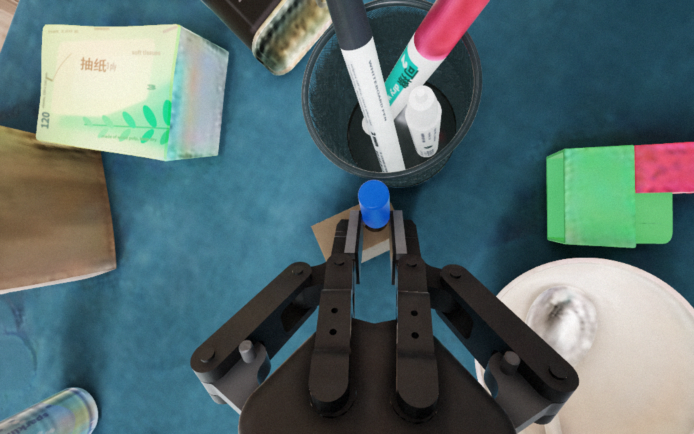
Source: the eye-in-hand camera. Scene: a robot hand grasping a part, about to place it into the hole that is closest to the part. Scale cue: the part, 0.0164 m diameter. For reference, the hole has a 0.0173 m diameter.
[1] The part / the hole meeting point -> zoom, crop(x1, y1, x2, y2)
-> crop(330, 150, 450, 270)
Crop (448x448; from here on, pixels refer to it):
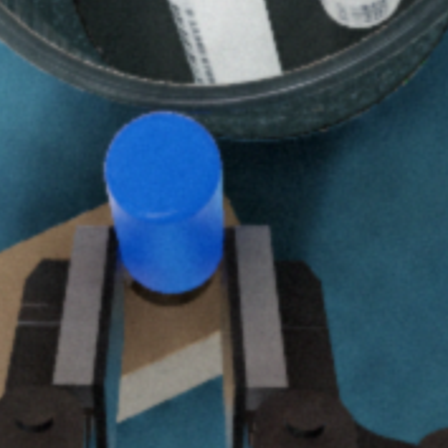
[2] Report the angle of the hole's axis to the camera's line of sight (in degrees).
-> 17 degrees
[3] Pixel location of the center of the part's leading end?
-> (171, 242)
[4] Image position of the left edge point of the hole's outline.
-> (121, 263)
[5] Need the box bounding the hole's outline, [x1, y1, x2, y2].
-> [121, 214, 217, 306]
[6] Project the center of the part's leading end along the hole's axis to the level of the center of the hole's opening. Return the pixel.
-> (174, 289)
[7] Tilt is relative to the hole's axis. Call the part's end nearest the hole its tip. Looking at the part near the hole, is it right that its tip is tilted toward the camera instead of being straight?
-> No
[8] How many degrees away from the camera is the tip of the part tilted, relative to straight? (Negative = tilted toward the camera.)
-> 5°
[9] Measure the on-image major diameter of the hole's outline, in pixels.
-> 97 px
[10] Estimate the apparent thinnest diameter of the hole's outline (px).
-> 92 px
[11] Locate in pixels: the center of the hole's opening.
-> (169, 259)
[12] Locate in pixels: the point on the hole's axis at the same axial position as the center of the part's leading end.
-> (165, 209)
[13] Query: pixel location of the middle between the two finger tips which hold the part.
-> (171, 301)
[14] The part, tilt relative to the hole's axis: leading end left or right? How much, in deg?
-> right, 1 degree
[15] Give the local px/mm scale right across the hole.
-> 5.6
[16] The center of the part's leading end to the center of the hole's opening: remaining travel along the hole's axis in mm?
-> 27 mm
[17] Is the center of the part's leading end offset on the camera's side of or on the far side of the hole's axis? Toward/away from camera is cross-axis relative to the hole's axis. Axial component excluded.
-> camera's side
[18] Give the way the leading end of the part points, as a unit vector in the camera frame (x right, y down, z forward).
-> [0.11, 0.22, 0.97]
